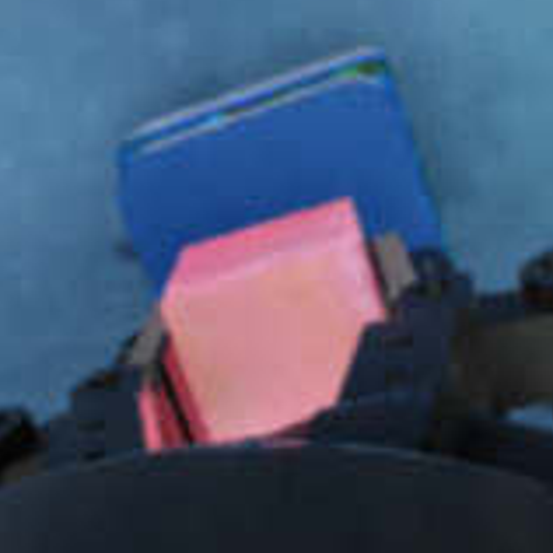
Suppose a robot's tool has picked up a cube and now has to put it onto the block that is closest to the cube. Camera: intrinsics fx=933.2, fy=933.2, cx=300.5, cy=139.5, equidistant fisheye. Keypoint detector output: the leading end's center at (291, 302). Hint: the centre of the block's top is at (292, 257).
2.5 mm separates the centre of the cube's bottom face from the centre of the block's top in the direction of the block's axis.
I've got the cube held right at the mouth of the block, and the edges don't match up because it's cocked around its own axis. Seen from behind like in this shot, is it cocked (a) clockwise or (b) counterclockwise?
a
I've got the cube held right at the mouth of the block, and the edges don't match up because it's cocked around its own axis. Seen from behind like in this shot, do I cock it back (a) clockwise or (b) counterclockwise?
b
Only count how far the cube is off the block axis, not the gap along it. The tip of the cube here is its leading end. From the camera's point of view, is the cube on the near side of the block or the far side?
The far side.
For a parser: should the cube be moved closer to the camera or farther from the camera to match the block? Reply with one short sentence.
It should be moved closer to the camera.
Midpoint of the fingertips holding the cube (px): (291, 323)
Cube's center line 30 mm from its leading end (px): (290, 356)
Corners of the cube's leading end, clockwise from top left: (182, 247), (349, 195), (398, 353), (237, 400)
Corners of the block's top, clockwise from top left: (102, 167), (386, 67), (476, 340), (207, 426)
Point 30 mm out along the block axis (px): (289, 304)
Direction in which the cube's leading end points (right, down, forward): [0.00, -0.15, 0.99]
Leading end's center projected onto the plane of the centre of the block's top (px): (292, 298)
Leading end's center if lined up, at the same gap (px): (292, 260)
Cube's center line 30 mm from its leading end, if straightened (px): (288, 356)
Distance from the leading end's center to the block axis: 0.0088 m
